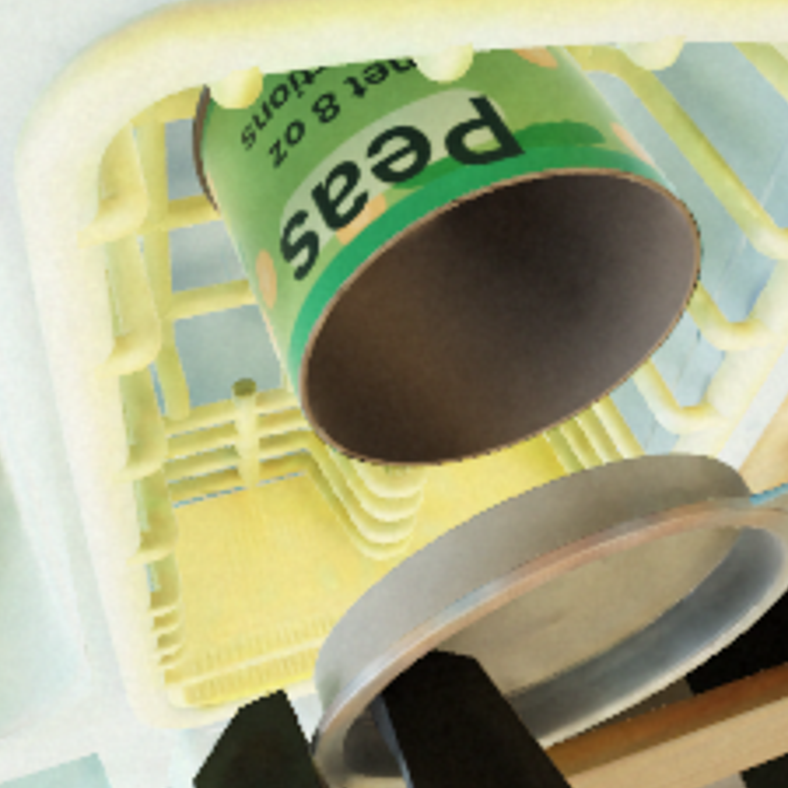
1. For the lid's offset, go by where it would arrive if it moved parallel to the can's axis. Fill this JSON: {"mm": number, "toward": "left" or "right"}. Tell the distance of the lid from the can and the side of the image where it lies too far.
{"mm": 13, "toward": "left"}
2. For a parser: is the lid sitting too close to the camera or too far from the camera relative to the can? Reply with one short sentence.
It is too close to the camera.
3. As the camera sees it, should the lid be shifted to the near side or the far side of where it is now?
the far side
